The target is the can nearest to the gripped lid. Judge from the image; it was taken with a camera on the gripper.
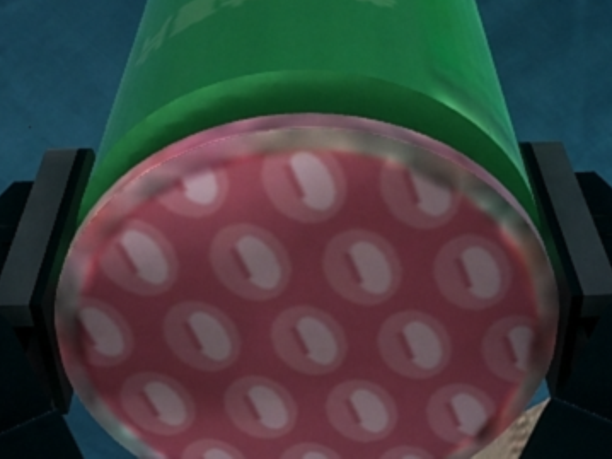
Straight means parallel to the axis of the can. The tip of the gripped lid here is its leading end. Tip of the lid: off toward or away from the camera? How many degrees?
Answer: Away, 3°

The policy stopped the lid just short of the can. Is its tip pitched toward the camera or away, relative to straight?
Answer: Its tip is pitched away from the camera.

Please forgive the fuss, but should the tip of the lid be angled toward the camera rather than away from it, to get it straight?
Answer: Yes

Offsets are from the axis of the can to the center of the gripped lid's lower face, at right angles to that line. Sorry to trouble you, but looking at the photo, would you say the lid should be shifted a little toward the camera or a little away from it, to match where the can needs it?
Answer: toward

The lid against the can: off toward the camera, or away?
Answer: away
